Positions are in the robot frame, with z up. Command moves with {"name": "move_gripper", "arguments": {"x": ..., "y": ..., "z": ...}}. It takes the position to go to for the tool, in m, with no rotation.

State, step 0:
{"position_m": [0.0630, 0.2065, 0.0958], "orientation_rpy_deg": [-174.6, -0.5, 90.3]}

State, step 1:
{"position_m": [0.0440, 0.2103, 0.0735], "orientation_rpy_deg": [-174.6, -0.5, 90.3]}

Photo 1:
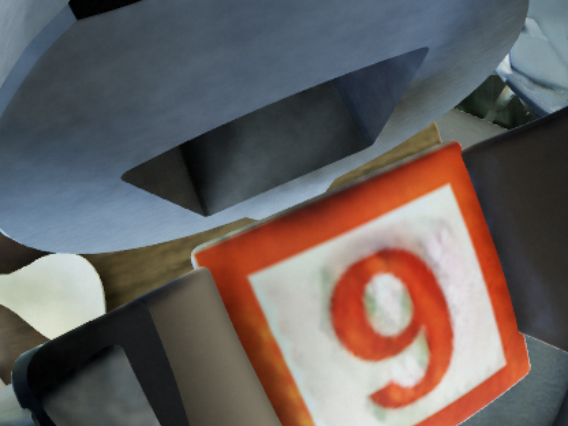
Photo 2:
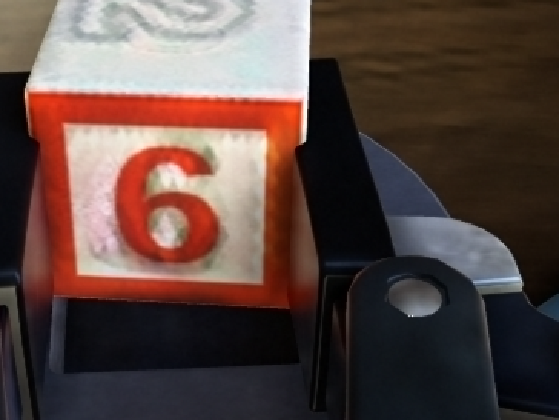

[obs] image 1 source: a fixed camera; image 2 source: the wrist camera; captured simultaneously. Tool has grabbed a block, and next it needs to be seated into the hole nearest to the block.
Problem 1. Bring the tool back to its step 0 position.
{"name": "move_gripper", "arguments": {"x": 0.0630, "y": 0.2065, "z": 0.0958}}
